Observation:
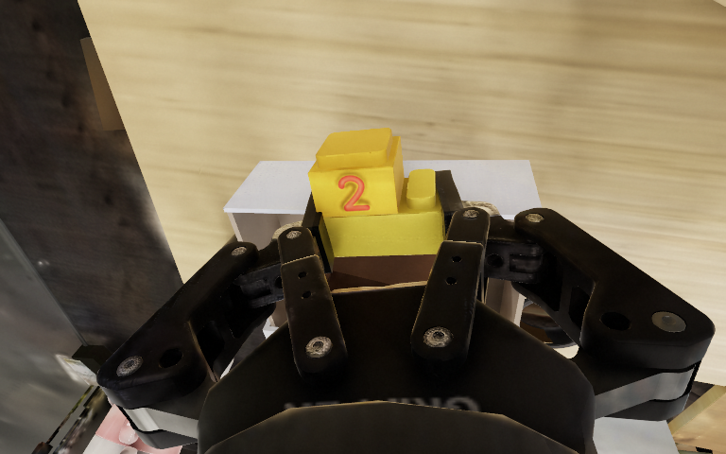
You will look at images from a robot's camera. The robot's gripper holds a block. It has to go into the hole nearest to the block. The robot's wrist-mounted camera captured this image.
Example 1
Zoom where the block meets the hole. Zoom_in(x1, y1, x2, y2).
zoom_in(230, 40, 520, 330)
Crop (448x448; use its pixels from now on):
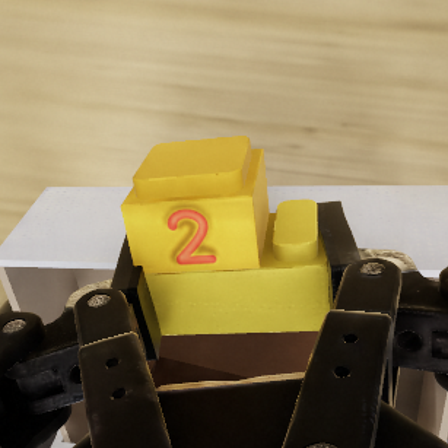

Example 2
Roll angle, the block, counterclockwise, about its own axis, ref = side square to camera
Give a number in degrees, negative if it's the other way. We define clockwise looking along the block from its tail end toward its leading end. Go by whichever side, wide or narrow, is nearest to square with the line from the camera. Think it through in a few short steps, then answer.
Across its leading end, its midline runs from [162, 303] to [330, 297]
Square to the camera, that would run from [160, 311] to [328, 289]
So it's rolled about 10° clockwise
=> -10

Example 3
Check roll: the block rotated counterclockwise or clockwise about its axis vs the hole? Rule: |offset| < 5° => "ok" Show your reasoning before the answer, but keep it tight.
Across its leading end, its midline runs from [162, 303] to [330, 297]
Matched to the hole, that would run from [162, 302] to [330, 298]
So it's rolled about 1° counterclockwise
=> ok

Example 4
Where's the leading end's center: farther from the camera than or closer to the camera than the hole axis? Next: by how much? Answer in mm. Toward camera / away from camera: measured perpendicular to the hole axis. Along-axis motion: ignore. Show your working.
Leading end at [244, 300], hole at [218, 410]
Gap along the axis ≈ 43.5 mm
Pushed straight in, it lands at [218, 398]
Its miss has a component of 11.6 px farther from the camera
Scale that way ≈ 2.41 px/mm
Offset = 11.6 / 2.41 = 4.8 mm
=> farther, 4.8 mm

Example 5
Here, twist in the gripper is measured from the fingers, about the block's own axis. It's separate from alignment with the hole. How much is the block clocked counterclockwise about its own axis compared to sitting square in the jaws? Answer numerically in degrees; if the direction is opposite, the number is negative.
-7

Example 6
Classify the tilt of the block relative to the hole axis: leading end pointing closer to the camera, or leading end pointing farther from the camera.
closer

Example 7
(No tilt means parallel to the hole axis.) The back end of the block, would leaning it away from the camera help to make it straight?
No

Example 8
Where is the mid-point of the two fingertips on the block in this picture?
[238, 240]

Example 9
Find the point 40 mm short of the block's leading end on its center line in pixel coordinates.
[226, 165]

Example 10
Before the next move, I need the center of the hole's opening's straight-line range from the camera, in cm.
20.1 cm

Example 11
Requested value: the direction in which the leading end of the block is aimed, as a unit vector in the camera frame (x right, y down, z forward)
[0.14, 0.85, 0.51]

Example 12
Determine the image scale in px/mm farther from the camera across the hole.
2.5

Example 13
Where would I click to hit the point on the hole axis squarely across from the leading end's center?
[244, 312]
